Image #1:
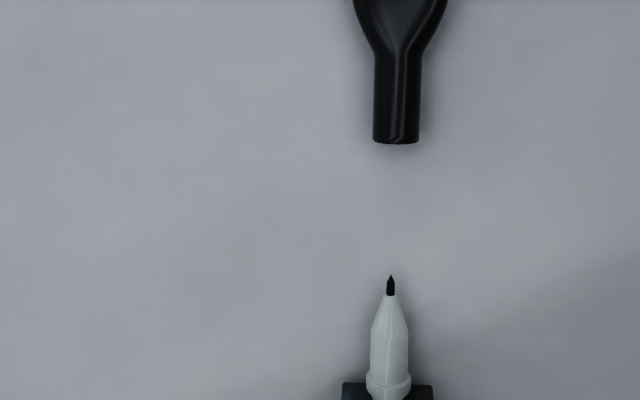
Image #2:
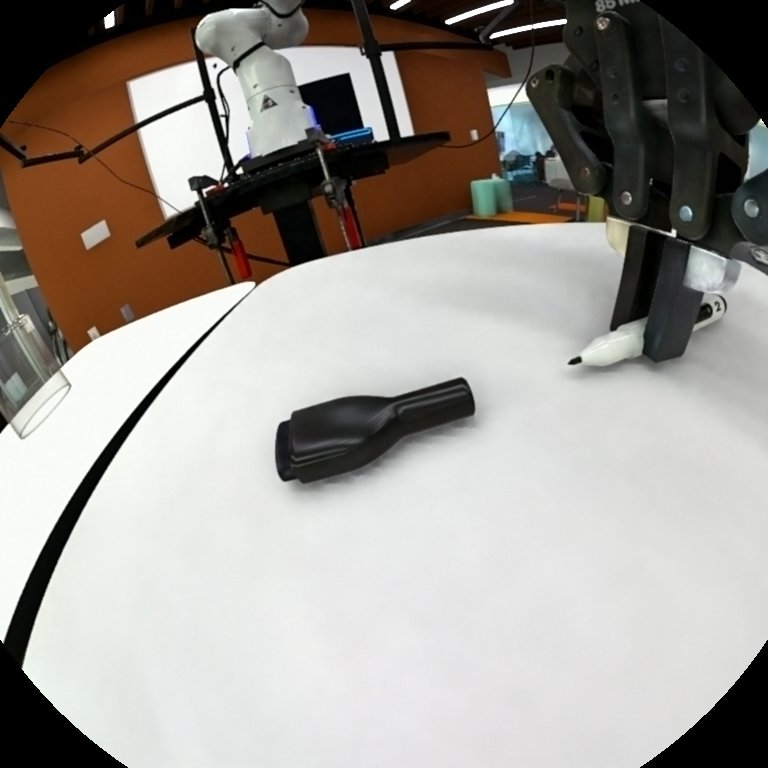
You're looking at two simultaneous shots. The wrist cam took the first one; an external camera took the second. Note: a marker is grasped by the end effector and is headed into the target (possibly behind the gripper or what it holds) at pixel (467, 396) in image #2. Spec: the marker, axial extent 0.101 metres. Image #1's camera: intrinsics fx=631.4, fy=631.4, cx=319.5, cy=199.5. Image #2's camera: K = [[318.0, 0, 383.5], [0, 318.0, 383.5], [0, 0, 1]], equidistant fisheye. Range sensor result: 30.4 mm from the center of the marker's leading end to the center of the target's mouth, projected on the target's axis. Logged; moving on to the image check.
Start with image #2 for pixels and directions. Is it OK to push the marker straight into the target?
Yes. It's lined up and straight, so guide it straight in.
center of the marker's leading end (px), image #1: [390, 273]
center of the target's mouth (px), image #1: [395, 140]
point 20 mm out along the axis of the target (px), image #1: [392, 230]
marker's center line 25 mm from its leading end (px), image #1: [388, 373]
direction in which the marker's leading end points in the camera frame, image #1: [-0.01, -0.97, -0.24]
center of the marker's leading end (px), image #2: [566, 364]
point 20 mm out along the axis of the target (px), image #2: [536, 373]
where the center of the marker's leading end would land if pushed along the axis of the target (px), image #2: [468, 396]
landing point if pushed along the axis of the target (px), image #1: [394, 140]
